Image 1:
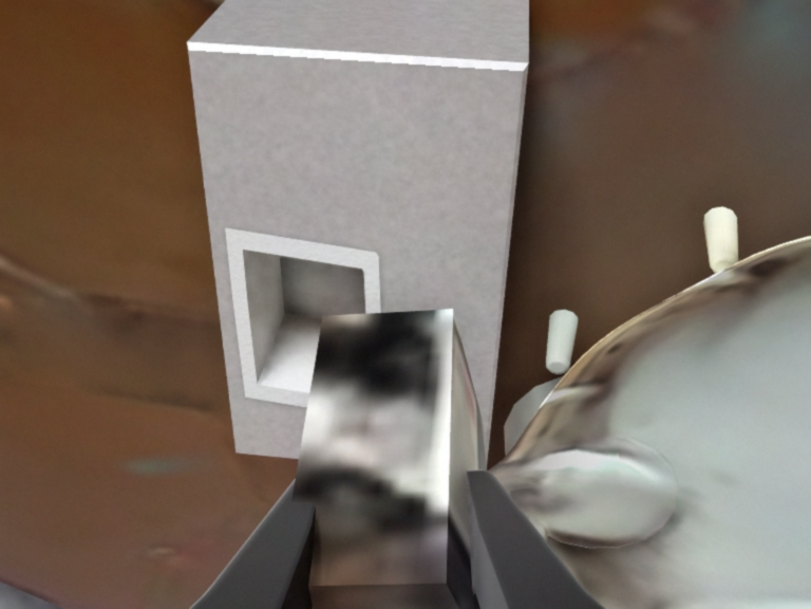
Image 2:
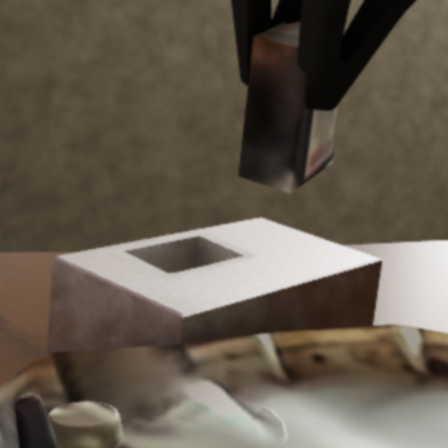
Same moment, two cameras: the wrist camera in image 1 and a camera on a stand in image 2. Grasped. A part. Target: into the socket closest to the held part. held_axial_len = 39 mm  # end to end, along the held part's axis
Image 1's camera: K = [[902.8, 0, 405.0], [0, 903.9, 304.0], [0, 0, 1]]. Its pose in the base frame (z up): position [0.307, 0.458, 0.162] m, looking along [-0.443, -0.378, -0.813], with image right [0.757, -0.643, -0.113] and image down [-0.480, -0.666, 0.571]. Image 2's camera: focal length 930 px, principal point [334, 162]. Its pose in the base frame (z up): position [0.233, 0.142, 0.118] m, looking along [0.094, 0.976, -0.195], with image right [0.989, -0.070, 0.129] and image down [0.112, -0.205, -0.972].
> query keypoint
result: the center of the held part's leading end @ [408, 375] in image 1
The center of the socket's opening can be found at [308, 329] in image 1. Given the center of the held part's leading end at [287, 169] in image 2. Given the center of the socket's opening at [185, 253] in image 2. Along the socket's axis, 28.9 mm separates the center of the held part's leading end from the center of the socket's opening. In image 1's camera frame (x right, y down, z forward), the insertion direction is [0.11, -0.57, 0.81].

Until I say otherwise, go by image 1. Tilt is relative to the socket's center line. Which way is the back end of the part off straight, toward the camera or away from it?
Away from the camera, by 10°.

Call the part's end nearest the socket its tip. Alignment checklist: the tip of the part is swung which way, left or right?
left

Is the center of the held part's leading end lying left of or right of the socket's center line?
right

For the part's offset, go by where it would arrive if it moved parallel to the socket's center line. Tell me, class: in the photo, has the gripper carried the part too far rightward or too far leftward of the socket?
It has carried it too far rightward.

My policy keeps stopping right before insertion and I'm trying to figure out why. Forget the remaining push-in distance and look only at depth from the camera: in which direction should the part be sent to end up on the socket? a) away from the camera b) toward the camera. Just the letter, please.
a

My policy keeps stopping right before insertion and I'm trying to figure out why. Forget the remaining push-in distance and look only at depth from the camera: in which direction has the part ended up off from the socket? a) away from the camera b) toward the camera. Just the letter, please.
b
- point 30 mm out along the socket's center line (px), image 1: [269, 445]
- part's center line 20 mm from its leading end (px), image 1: [403, 496]
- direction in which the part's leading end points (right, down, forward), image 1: [0.04, -0.72, 0.69]
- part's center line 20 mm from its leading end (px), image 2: [291, 102]
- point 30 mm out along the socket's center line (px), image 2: [195, 153]
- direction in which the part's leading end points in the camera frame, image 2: [-0.07, 0.92, 0.39]
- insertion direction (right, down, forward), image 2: [-0.13, 0.97, 0.20]
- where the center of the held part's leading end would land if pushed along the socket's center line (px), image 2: [275, 265]
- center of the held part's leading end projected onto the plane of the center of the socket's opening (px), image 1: [427, 266]

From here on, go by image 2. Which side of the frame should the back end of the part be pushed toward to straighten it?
Right

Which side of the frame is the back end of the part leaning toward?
Left

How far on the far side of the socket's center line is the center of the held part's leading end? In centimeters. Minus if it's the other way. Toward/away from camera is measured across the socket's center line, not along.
-0.25
